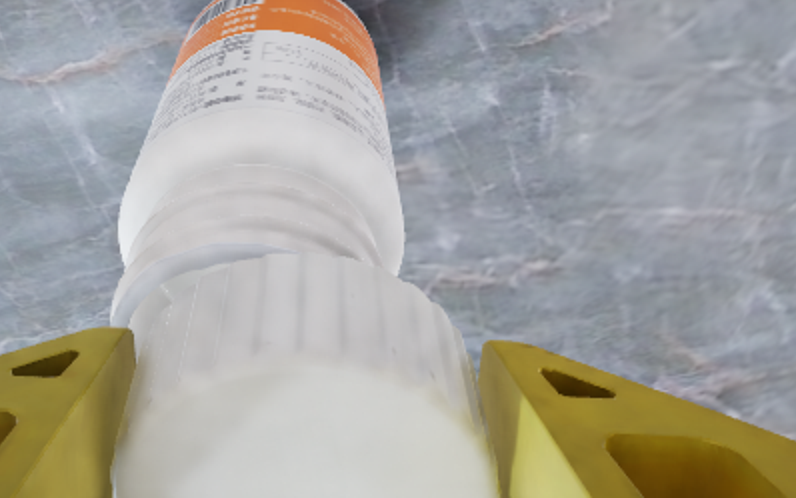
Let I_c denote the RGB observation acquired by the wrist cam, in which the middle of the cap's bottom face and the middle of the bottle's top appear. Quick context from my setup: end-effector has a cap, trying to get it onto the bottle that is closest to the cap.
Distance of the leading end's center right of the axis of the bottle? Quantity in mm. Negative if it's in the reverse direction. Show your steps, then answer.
Leading end at (304, 390), bottle at (247, 359)
Gap along the axis ≈ 2.2 mm
Pushed straight on, it lands at (304, 375)
Its miss has a component of 57.8 px right
Scale that way ≈ 7.92 px/mm
Offset = 57.8 / 7.92 = 7.3 mm
So: 7.3
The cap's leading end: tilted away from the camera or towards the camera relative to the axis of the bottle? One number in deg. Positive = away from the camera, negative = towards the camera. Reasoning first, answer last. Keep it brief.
If it were straight, the cap would be seen about 51° from end-on
It's seen about 48° from end-on
Its rear end leans 51 - 48 = 3° towards the camera, so its leading end points away from the camera
So: 3
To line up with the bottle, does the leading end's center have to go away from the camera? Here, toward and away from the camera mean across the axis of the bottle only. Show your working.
Leading end at (304, 390), bottle at (247, 359)
Gap along the axis ≈ 2.2 mm
Pushed straight on, it lands at (304, 375)
Its miss has a component of 11.1 px away from the camera
Scale that way ≈ 5.65 px/mm
Offset = 11.1 / 5.65 = 2.0 mm
So: no
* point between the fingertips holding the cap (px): (304, 371)
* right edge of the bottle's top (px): (392, 370)
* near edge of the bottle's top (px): (252, 247)
